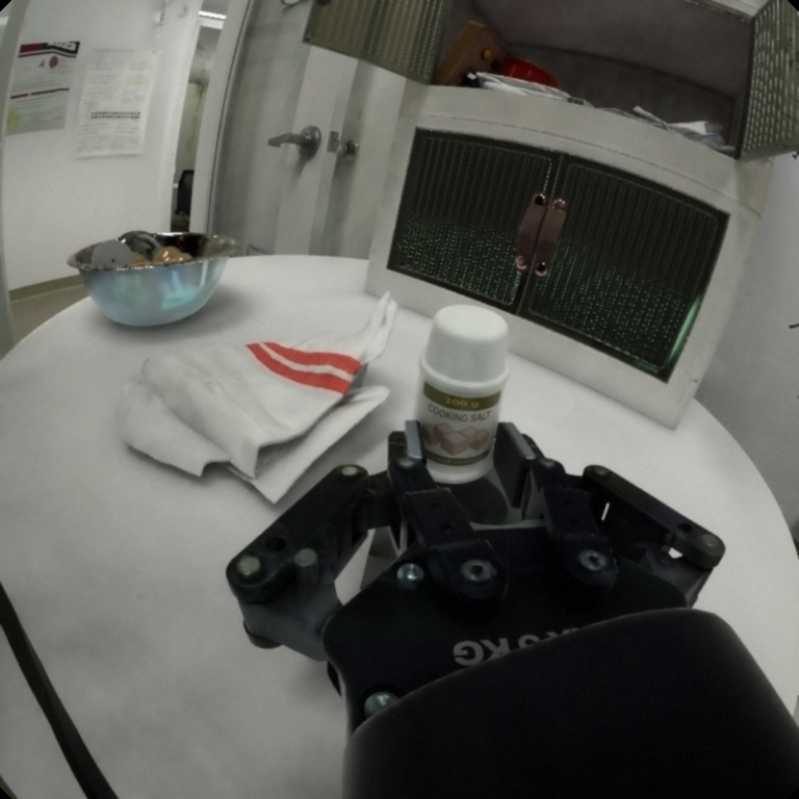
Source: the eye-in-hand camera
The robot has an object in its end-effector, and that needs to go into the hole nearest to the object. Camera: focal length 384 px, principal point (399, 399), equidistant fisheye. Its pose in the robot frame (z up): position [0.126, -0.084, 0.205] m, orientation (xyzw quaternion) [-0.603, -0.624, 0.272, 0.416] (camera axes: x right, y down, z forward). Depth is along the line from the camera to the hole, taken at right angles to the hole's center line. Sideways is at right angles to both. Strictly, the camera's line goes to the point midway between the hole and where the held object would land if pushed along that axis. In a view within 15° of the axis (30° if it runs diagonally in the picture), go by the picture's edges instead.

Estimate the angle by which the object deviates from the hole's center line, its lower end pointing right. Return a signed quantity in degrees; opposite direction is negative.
+6

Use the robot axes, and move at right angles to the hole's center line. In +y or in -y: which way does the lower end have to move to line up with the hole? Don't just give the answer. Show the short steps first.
Move right ≈ 14.2 mm, along [0.41, 0.91, 0.00]
Move away from the camera ≈ -10.6 mm, along [-0.91, 0.41, 0.00]
y: 14.2 × 0.91 + -10.6 × 0.41 = 8.6 mm
Final answer: +y

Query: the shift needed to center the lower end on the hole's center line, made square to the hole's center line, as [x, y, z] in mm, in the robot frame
[15.5, 8.5, 0.0]

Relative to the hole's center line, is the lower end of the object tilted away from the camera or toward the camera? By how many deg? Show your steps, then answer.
If it were straight, the object would be seen about 54° from end-on
It's seen about 46° from end-on
Its rear end leans 54 - 46 = 8° toward the camera, so its lower end points away from the camera
Final answer: away, 8 degrees

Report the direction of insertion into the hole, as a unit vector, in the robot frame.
[0.00, 0.00, -1.00]

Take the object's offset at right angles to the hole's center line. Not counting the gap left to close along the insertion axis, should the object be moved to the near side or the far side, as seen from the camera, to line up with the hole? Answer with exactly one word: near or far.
near

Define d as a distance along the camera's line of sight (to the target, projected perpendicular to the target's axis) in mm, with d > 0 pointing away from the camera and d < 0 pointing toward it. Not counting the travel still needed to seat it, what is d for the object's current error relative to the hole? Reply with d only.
10.6
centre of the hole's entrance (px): (461, 499)
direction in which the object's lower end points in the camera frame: [-0.04, 0.80, 0.60]
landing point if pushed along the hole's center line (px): (439, 477)
